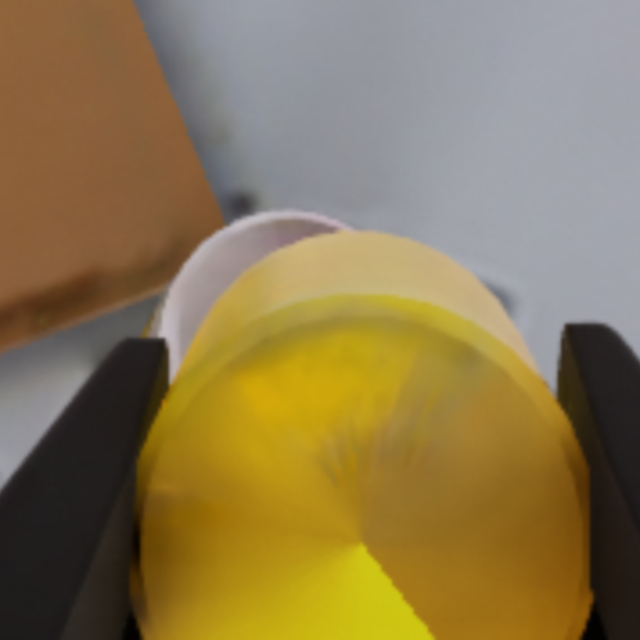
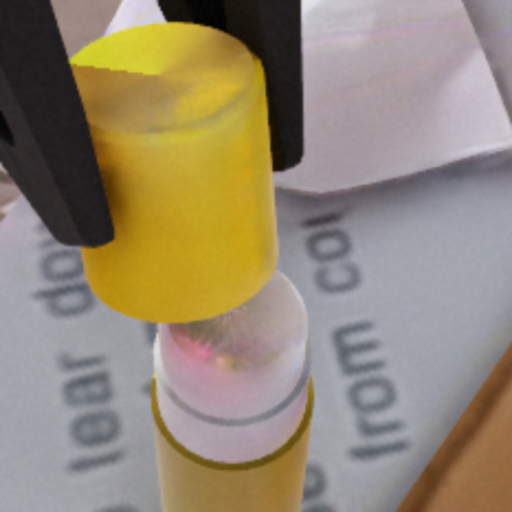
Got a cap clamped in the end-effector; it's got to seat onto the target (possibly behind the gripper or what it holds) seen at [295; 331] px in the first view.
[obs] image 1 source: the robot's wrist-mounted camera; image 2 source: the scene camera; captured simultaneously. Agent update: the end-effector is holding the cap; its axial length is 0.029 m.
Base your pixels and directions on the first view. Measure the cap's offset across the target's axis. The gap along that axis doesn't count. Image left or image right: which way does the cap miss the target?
Image right
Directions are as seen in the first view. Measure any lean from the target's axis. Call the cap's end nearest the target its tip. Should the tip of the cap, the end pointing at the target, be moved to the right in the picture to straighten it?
No
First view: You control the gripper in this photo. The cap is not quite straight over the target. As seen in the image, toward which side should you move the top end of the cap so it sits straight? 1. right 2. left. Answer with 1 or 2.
1
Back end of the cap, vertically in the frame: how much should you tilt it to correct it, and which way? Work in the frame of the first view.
19.9°, up
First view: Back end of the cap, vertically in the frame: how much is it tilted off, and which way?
19.9°, down
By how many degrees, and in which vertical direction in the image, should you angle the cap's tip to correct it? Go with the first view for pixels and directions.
19.9° down
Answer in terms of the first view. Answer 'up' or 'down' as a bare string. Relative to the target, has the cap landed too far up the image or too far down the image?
down
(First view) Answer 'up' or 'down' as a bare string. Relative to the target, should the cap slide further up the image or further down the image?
up
